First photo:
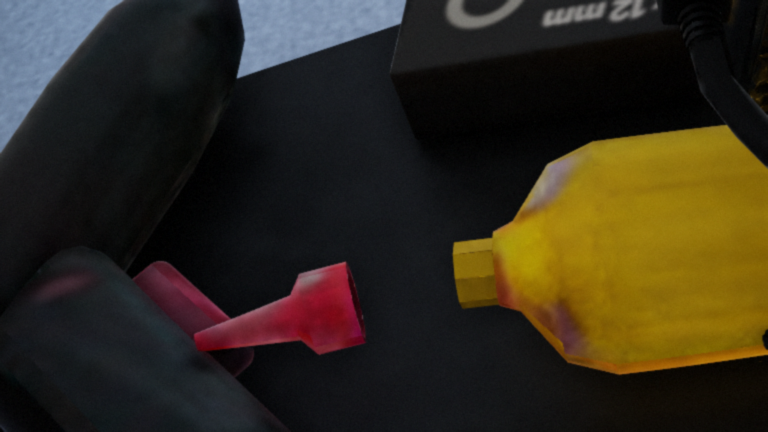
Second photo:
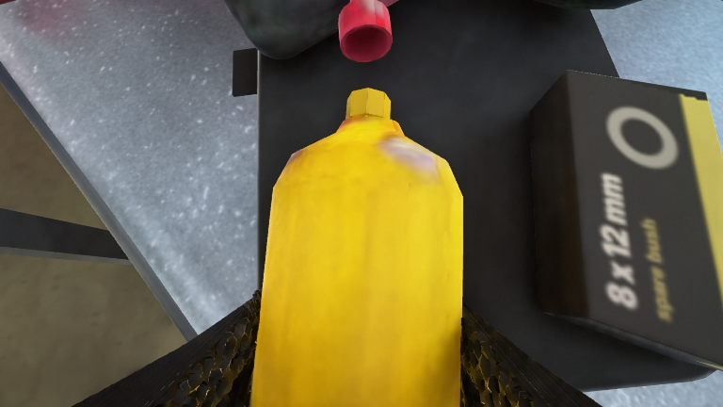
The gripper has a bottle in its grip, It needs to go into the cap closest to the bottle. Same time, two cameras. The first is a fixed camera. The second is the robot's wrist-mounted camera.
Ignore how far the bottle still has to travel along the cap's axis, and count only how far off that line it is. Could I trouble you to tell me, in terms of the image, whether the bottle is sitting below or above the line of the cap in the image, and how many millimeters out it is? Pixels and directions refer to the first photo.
Above, 0.8 mm

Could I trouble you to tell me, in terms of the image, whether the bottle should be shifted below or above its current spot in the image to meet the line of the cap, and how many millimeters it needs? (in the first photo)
Below, 0.8 mm

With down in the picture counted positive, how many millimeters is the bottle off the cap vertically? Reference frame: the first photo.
-0.8 mm

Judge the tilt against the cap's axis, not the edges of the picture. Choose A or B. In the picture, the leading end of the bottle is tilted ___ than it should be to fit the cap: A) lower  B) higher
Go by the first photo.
B

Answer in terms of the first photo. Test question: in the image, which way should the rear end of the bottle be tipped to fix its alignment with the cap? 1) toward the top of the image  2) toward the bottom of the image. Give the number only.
1

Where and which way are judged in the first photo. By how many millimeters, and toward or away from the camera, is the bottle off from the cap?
1.8 mm toward the camera.

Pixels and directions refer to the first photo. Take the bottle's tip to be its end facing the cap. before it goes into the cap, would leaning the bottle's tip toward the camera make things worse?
no

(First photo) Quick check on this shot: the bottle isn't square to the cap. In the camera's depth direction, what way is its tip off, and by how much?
Away from the camera, 5°
